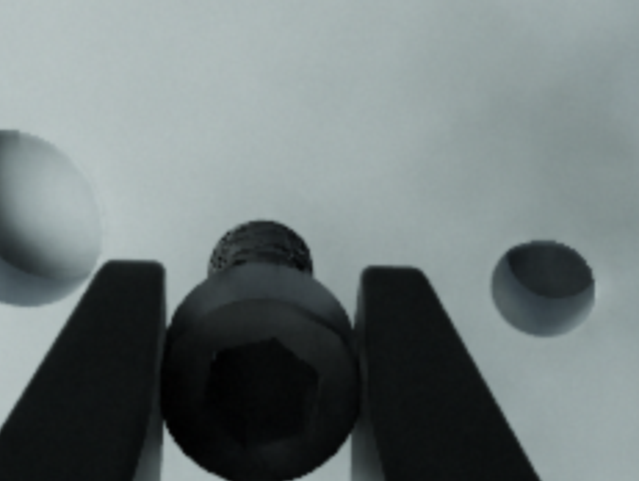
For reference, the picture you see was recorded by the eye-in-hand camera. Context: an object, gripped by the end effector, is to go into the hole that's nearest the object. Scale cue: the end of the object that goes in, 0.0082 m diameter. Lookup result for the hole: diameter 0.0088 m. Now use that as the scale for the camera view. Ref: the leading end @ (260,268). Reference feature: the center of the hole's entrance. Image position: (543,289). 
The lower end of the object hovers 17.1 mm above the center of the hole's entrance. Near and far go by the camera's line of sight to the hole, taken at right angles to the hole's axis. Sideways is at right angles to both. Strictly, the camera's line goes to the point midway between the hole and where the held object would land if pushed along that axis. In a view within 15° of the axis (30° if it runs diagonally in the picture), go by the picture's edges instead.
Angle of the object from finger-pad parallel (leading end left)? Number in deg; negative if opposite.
0

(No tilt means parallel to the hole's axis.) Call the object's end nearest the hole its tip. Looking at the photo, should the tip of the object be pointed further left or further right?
It should be pointed further right.

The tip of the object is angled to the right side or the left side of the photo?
It is angled to the left side.

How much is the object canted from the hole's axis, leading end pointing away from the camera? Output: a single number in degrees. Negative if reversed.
11

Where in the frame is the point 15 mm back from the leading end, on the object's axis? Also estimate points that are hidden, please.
(260,328)

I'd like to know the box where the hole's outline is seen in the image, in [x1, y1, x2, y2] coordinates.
[492, 240, 594, 336]

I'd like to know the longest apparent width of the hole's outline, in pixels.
103

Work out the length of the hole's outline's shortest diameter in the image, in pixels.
94

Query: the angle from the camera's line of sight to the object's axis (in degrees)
16

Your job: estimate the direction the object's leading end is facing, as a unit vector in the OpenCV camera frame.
[-0.03, -0.24, 0.97]

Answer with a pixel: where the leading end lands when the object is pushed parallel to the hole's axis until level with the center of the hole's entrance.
(312,202)
